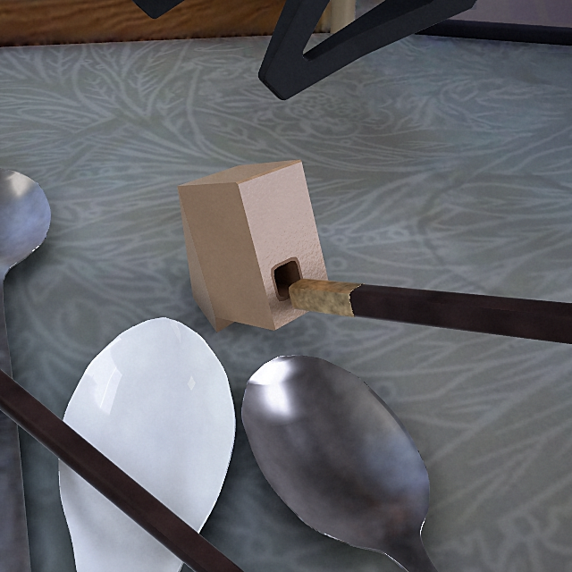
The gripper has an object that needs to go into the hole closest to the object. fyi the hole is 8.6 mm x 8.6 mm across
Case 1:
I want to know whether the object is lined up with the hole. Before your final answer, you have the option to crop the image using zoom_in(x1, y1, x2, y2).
zoom_in(270, 210, 410, 350)
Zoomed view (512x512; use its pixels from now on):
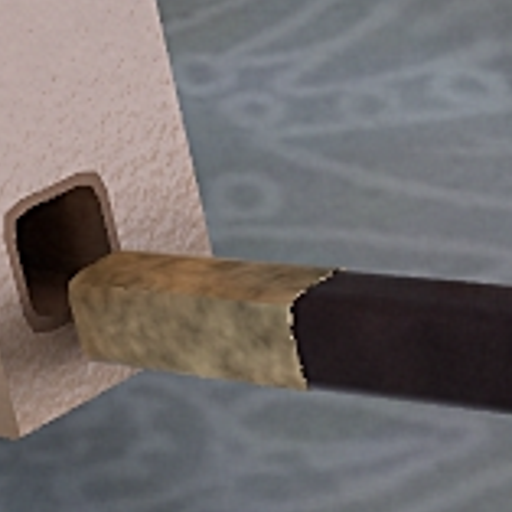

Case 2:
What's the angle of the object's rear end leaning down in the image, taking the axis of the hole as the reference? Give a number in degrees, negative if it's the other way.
-2

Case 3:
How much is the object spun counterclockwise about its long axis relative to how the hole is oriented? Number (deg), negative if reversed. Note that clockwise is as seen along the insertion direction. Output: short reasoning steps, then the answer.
Across its leading end, its midline runs from (87, 260) to (110, 347)
Matched to the hole, that would run from (88, 260) to (109, 347)
So it's rolled about 1° counterclockwise
Final answer: 1

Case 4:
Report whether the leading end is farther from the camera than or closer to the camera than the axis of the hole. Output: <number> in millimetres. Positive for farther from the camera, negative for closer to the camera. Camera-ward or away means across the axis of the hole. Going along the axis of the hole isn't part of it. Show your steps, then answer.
Leading end at (98, 304), hole at (65, 251)
Gap along the axis ≈ 1.8 mm
Pushed straight in, it lands at (82, 301)
Its miss has a component of 23.5 px farther from the camera
Scale that way ≈ 10.22 px/mm
Offset = 23.5 / 10.22 = 2.3 mm
Final answer: 2.3

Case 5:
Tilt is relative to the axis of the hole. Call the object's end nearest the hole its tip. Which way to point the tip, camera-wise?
Away from the camera.

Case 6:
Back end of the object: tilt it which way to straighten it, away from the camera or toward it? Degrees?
Toward the camera, 3°

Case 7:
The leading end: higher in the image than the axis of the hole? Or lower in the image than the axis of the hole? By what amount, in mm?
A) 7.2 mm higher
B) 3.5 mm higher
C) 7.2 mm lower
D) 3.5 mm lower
D

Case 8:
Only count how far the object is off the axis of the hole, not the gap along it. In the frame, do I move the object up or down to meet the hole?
up

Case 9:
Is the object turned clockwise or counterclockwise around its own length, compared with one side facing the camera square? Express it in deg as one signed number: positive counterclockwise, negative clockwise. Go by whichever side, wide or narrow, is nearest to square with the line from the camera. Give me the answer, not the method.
28

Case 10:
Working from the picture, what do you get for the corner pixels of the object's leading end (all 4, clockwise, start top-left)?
(54, 279), (119, 242), (141, 328), (77, 367)

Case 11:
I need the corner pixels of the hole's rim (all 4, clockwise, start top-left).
(8, 217), (94, 177), (120, 283), (36, 327)

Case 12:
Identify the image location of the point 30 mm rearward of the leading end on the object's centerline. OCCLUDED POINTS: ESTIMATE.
(425, 340)

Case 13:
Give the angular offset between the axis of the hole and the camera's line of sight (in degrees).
41°

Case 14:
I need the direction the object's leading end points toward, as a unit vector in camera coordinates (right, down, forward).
[-0.68, -0.07, 0.73]

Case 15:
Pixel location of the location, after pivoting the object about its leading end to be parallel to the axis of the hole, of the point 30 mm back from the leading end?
(409, 350)

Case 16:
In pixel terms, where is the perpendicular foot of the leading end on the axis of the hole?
(82, 253)

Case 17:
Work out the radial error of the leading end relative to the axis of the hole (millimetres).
4.2 mm
